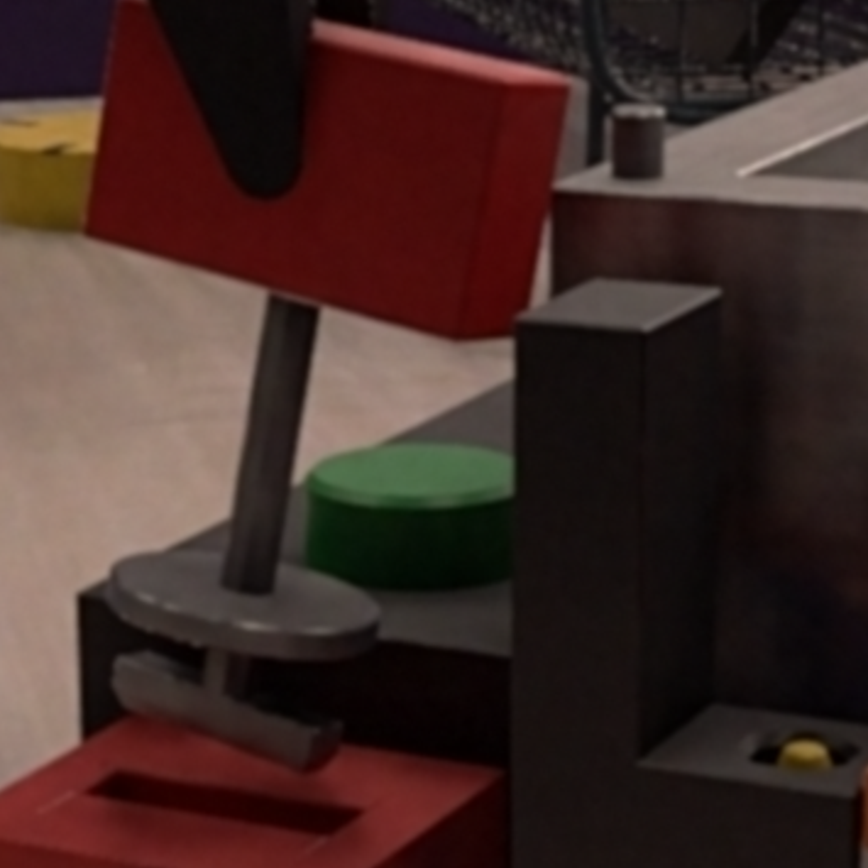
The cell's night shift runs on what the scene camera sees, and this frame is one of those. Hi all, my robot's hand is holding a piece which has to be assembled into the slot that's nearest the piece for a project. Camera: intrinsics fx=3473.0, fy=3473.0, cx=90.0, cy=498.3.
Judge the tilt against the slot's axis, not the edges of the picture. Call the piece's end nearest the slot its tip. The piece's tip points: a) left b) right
a
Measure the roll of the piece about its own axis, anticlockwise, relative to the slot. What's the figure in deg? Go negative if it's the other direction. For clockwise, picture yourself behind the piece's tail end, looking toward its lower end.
-8
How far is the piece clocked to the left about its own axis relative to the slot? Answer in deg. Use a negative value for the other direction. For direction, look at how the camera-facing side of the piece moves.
8
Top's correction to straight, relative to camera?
2° toward the camera.
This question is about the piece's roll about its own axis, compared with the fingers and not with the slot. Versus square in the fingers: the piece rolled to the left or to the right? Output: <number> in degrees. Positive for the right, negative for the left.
-7
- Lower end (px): (220, 738)
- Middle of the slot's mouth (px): (219, 800)
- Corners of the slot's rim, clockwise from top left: (78, 791), (118, 768), (363, 809), (326, 834)
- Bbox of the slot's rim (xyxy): [78, 768, 363, 834]
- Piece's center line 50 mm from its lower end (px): (307, 225)
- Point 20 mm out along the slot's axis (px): (215, 600)
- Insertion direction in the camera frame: [0.03, 0.97, 0.25]
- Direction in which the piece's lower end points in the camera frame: [-0.15, 0.96, 0.23]
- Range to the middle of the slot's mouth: 33.5 cm
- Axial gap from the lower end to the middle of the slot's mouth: 6.2 mm
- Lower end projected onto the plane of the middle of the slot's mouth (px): (221, 800)
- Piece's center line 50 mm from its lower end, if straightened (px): (210, 221)
